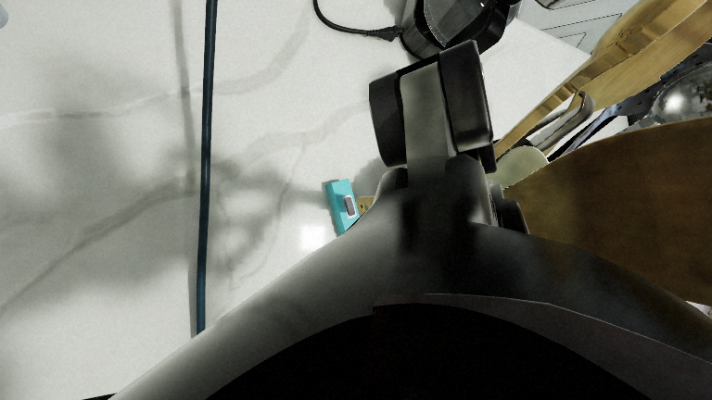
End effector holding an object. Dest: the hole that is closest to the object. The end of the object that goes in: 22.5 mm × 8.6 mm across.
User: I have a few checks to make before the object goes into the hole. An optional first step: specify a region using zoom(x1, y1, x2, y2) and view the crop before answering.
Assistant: zoom(300, 150, 400, 250)
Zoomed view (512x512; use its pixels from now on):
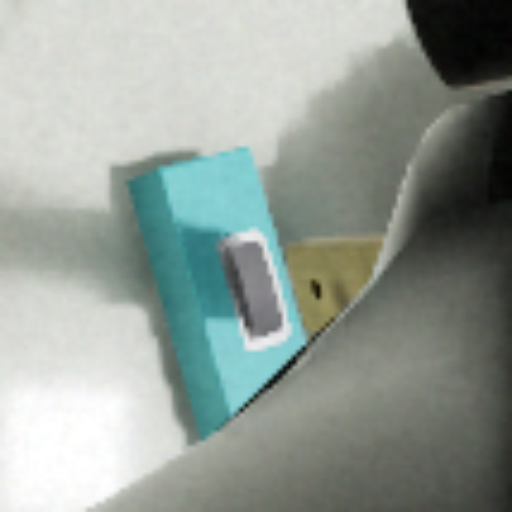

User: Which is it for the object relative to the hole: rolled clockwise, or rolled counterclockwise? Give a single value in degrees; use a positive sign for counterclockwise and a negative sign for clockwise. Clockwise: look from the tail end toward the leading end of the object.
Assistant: 0

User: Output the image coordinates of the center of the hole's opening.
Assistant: [255, 289]

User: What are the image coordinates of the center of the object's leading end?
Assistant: [306, 284]

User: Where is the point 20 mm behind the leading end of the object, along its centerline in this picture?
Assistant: [342, 284]

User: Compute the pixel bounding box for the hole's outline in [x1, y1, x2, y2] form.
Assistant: [224, 240, 282, 339]

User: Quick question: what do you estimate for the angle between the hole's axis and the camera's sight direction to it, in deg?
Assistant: 23°

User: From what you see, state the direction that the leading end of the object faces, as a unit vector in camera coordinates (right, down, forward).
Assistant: [-0.40, 0.01, 0.92]

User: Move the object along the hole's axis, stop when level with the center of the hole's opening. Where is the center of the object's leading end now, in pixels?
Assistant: [260, 289]

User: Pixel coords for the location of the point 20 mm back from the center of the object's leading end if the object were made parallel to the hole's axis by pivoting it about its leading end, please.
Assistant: [342, 280]
